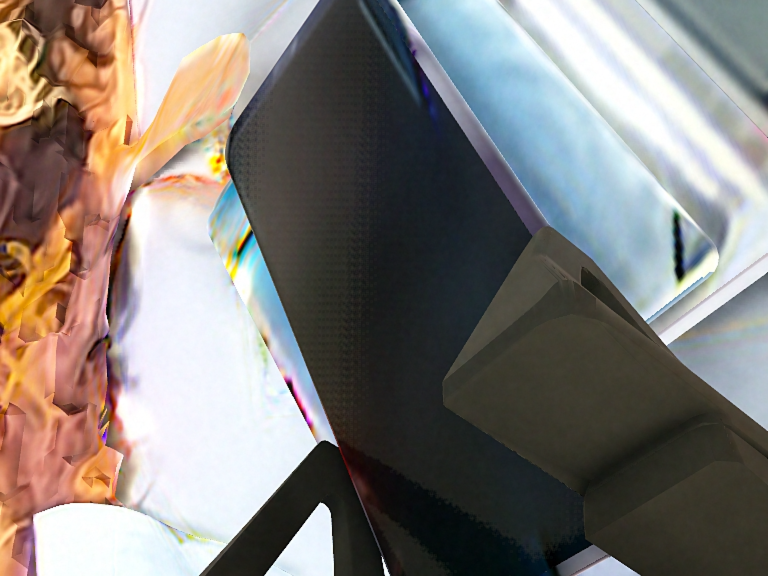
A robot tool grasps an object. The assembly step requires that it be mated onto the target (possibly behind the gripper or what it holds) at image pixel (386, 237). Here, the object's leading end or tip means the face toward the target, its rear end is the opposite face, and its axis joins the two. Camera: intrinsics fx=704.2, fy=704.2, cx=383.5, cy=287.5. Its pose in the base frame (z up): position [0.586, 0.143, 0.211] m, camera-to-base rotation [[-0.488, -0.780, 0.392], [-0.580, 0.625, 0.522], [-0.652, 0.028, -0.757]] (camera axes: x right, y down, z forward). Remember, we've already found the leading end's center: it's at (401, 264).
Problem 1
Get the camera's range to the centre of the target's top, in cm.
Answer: 22.7 cm
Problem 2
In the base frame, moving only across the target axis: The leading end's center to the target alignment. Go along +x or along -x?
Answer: +x
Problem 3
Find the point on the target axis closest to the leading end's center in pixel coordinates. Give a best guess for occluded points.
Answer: (333, 235)
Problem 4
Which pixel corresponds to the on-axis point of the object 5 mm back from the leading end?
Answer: (389, 262)
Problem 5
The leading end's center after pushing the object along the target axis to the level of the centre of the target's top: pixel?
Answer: (452, 264)
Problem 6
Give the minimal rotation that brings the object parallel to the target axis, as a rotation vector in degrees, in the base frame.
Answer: [-2, -8, 0]
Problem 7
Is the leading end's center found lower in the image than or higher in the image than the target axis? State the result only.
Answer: lower
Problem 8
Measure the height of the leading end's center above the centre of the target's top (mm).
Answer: 23.9
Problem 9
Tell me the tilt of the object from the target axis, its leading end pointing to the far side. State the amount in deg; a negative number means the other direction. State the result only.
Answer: -4
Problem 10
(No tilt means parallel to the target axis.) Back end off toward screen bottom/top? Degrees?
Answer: Toward screen top, 7°
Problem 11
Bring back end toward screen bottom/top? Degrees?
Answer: Toward screen bottom, 7°
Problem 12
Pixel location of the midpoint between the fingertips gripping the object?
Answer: (438, 362)
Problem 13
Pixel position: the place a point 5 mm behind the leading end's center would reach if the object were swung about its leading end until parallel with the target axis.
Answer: (389, 264)
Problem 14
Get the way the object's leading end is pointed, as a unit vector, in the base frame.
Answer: [-0.14, 0.04, -0.99]
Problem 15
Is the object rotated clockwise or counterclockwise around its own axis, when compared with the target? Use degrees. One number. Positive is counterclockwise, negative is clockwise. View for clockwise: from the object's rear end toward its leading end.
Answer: -1
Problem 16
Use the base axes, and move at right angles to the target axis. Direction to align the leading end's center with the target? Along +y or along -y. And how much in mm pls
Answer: 14.4 mm +y
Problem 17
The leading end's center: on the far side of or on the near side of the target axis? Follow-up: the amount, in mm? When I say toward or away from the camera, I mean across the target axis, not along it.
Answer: 26.2 mm to the near side
